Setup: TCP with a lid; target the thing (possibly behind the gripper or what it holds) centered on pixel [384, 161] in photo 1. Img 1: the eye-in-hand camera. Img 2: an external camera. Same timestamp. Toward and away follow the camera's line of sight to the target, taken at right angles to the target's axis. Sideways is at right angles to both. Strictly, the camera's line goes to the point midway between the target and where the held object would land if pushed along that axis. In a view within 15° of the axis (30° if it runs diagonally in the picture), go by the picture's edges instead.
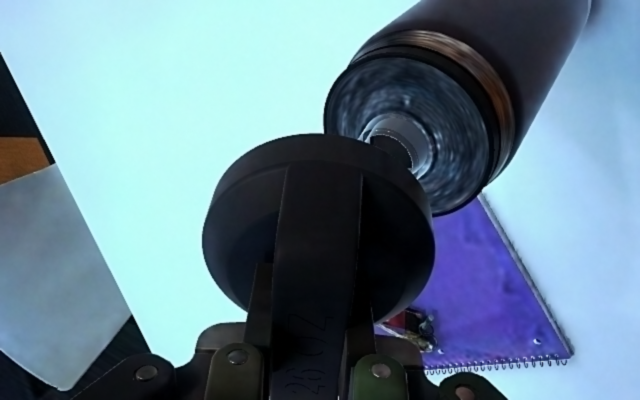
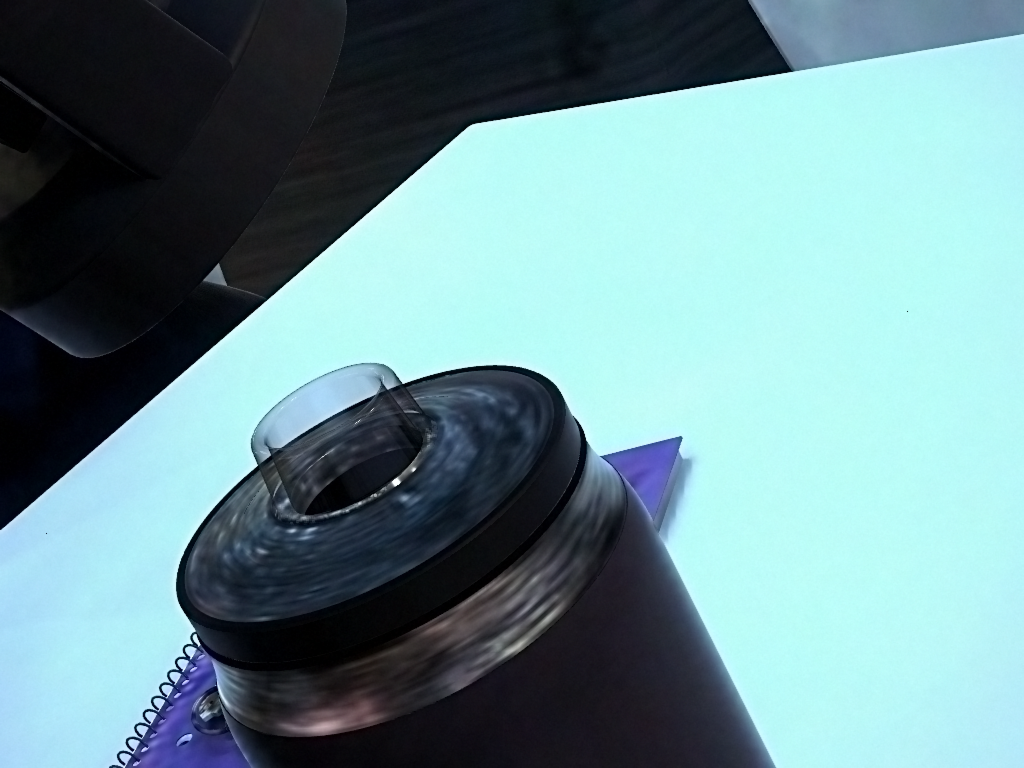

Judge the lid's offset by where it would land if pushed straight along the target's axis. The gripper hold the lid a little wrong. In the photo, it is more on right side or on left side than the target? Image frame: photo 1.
Left side
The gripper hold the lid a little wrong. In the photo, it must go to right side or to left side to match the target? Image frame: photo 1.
Right side
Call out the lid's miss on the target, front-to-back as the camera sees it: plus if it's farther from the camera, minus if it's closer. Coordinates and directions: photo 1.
+3 mm
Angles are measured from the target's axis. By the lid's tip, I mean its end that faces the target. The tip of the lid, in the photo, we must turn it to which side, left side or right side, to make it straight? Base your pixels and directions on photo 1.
right
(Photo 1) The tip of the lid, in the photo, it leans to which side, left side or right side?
left
